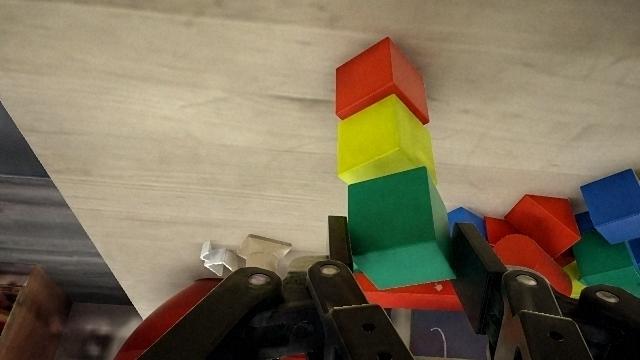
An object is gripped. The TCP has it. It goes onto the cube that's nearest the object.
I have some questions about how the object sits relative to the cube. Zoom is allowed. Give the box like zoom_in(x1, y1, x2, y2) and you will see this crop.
zoom_in(250, 100, 470, 320)
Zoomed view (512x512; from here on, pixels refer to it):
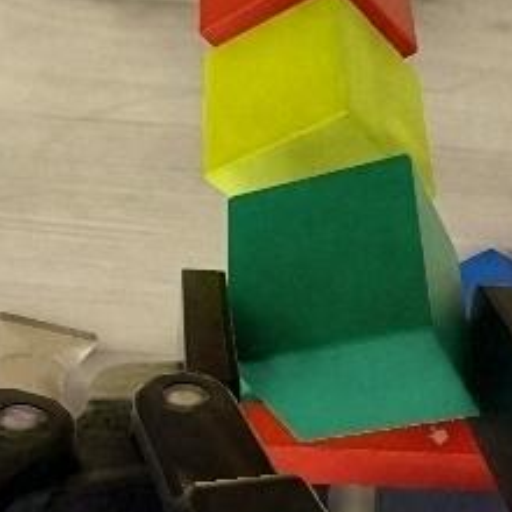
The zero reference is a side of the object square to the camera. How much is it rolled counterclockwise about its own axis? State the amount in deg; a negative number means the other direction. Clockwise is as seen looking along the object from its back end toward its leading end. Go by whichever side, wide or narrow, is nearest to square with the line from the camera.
16
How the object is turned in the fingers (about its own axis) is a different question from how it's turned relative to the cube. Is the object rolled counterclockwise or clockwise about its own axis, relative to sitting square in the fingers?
counterclockwise
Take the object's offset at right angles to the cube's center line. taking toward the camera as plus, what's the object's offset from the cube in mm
+6.3 mm
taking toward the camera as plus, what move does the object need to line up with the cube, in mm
-6.3 mm
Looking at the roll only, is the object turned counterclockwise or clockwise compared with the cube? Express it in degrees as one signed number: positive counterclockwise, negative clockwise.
-14
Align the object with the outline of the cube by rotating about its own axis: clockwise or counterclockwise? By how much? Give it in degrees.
counterclockwise, 14°
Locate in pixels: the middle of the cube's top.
(321, 189)
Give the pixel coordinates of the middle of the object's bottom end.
(345, 224)
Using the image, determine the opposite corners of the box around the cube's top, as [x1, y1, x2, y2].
[200, 112, 439, 253]
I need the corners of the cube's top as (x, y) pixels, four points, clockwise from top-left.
(200, 178), (347, 112), (439, 200), (299, 253)
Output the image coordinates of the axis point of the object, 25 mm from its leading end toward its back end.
(356, 365)
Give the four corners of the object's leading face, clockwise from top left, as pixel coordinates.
(225, 195), (409, 150), (457, 250), (292, 285)
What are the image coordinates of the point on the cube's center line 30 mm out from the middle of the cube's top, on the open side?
(332, 347)
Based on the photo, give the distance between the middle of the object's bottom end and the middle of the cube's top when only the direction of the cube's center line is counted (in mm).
11.5 mm
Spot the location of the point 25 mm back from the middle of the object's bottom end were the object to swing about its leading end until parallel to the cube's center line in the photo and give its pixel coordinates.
(357, 366)
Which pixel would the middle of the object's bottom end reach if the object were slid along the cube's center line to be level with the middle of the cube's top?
(340, 166)
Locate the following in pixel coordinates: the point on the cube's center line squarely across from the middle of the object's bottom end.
(325, 246)
